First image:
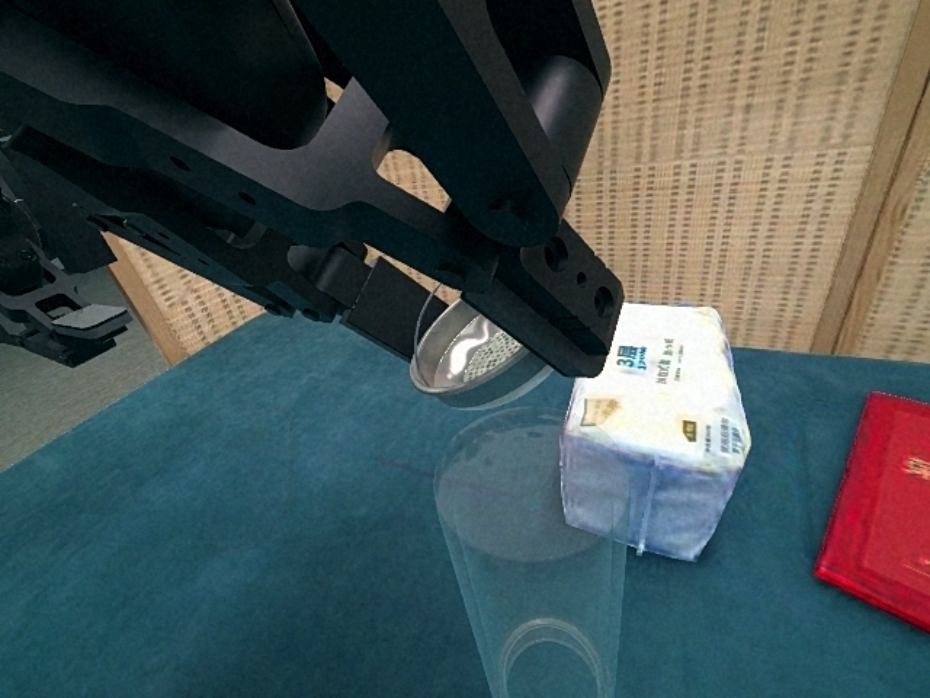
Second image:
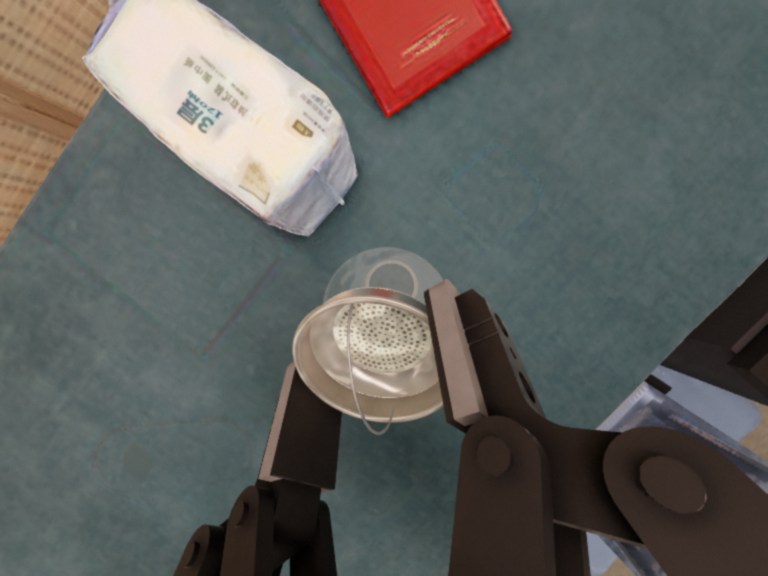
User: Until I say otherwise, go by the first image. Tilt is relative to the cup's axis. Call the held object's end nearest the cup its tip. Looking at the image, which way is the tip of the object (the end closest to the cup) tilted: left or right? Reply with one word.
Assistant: right
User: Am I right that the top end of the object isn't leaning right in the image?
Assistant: Yes
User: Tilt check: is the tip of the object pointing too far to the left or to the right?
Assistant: right
